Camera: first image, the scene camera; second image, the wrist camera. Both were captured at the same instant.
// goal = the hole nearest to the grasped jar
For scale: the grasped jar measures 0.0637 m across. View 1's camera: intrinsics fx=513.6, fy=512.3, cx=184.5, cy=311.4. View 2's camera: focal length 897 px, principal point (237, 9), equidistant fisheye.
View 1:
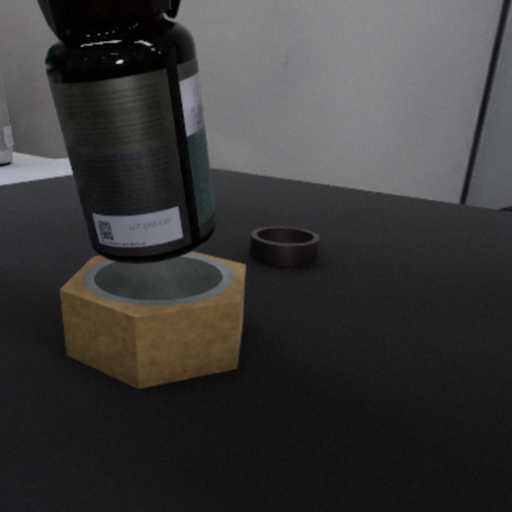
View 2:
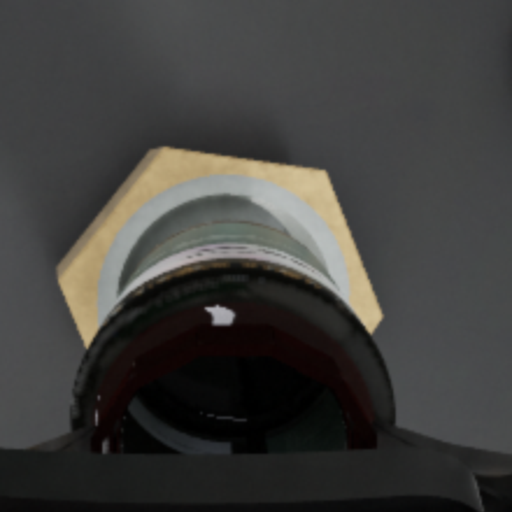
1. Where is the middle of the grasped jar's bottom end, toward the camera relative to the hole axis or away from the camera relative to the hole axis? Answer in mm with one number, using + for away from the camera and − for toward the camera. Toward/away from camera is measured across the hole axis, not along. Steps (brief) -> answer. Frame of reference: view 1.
View 1: leading end at (154, 238), hole at (158, 275)
View 2: leading end at (230, 326), hole at (226, 302)
Let g be the gap along the axis, d the offset away from view 1's camera, and s the offset to the right in view 1
s ≈ -1.4 mm
In view 1 it looks 19.1 mm out along the axis: 0.94 g + 0.35 d = 19.1
In view 2 it looks 5.1 mm across the axis (down is positive): -0.98 d - 0.18 s = 5.1
Solving: g = 22.2 mm, d = -4.9 mm
Answer: -4.9
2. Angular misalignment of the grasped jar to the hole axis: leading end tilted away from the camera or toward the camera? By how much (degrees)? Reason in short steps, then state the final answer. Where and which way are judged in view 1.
If it were straight, the grasped jar would be seen about 74° from end-on
It's seen about 66° from end-on
Its tail end leans 74 - 66 = 8° toward the camera, so its leading end points away from the camera
Answer: Away, 8°
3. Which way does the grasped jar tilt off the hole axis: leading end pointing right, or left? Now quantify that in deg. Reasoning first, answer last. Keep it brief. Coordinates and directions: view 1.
Leading end at (154, 238)
50 mm back along its center line: (136, 139)
If it were straight, that would be at (152, 135)
The difference has a component of 16.0 px left
At about 2.16 px/mm, that's 16.0 / 2.16 = 7.4 mm
Its tail end leans asin(7.4 / 50) = 9° that way, so its leading end points right
Answer: Right, 9°
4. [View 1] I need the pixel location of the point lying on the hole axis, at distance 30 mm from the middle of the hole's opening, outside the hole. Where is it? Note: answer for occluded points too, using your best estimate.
(157, 220)
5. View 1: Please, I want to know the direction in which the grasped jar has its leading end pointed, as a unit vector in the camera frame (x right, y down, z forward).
[0.14, 0.83, 0.54]
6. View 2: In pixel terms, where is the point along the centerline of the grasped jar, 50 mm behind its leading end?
(231, 374)
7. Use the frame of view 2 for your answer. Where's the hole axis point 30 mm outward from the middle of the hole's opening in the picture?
(248, 317)
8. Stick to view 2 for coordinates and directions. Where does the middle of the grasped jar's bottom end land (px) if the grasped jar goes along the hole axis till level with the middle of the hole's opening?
(215, 314)
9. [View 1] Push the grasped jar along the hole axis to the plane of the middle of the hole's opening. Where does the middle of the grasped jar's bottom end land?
(155, 278)
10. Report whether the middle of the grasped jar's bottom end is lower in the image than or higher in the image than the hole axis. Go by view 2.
Lower
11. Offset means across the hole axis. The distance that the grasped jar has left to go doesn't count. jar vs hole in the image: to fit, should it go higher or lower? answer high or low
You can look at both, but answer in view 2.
high
